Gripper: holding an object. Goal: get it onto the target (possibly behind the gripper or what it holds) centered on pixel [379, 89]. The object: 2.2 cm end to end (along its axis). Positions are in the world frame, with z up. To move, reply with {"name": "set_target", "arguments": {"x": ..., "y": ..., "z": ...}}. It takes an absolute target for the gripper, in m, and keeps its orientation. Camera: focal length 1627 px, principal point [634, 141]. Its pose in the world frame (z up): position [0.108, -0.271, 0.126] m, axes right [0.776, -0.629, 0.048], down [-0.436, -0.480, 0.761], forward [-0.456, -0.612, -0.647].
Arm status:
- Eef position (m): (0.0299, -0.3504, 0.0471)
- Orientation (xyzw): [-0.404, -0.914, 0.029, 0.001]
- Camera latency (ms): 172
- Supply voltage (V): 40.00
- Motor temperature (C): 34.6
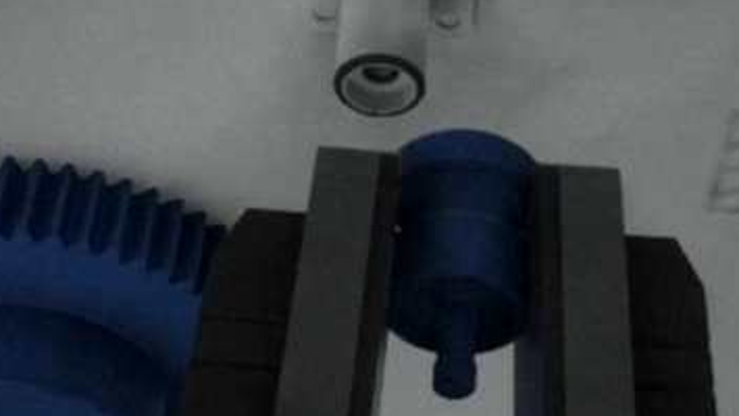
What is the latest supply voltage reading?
40.00 V

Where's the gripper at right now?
(0.0299, -0.3504, 0.0471)

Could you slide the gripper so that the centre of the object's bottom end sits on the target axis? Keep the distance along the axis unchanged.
{"name": "set_target", "arguments": {"x": 0.0232, "y": -0.3458, "z": 0.0471}}

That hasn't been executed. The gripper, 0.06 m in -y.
{"name": "set_target", "arguments": {"x": 0.0299, "y": -0.4104, "z": 0.0471}}
